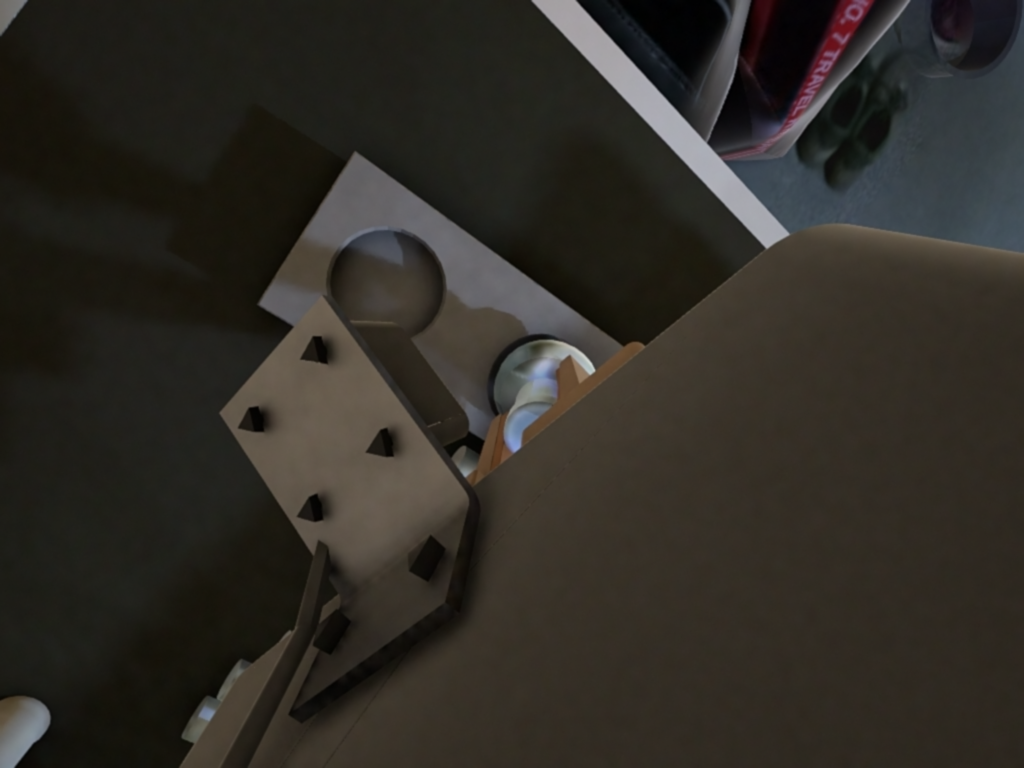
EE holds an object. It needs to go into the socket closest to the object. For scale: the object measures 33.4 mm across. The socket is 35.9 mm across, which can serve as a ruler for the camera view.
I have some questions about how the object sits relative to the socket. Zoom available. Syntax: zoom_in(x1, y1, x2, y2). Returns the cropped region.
zoom_in(450, 260, 640, 450)
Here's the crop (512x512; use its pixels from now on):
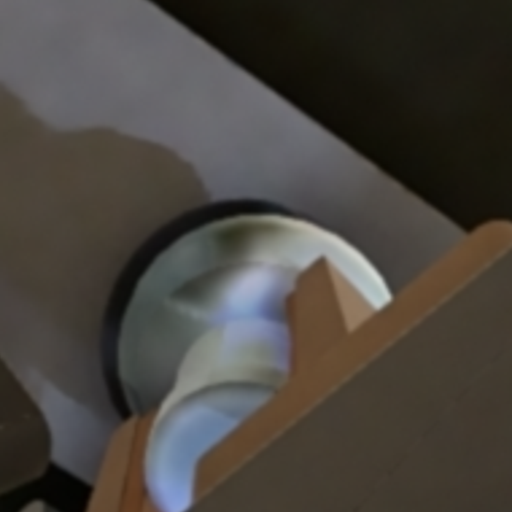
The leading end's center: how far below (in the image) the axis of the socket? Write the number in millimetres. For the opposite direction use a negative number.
-0.5
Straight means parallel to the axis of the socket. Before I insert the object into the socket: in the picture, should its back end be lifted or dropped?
Lifted
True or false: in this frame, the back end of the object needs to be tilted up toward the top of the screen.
True
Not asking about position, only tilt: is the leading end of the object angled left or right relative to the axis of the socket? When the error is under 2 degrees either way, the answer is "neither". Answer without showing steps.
right
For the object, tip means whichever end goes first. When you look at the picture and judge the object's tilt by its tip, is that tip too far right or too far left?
The tip is too far right.
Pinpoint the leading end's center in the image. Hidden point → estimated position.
(261, 350)
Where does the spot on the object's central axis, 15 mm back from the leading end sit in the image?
(253, 399)
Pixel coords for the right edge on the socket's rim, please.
(375, 335)
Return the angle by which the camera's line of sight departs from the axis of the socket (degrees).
19 degrees
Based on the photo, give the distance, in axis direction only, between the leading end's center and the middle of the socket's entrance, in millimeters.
8.3 mm
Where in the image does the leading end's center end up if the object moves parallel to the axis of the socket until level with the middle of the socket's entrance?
(242, 337)
